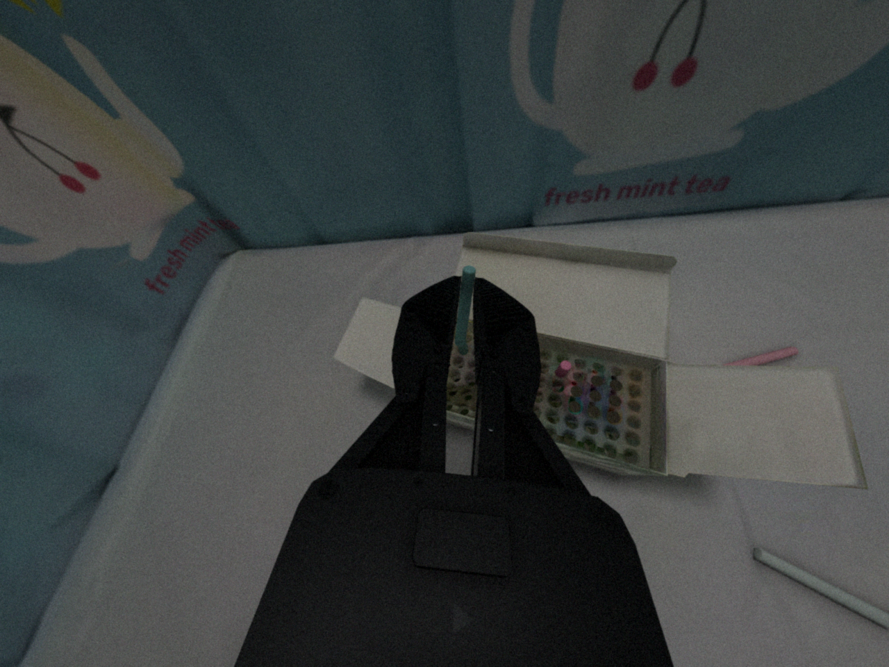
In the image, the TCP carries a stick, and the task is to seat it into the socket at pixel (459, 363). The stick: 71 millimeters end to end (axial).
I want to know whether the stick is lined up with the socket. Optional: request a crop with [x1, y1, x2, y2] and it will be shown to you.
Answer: [410, 300, 510, 400]
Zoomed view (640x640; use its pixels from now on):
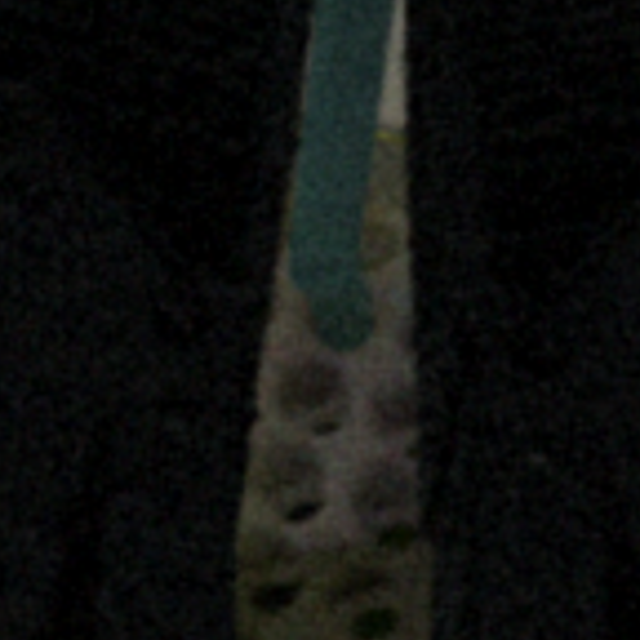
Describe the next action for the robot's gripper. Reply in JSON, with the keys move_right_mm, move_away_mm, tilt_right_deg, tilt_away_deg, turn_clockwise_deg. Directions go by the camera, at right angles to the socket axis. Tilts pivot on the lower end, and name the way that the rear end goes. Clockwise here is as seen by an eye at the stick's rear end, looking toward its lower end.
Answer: {"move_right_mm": -4.6, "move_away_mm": -6.4, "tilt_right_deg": -14, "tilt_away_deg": -13, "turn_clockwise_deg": 0}
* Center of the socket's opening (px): [320, 404]
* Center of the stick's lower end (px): [321, 271]
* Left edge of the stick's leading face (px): [287, 275]
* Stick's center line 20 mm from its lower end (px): [335, 162]
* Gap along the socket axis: 27.6 mm
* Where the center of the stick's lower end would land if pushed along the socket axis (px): [341, 353]
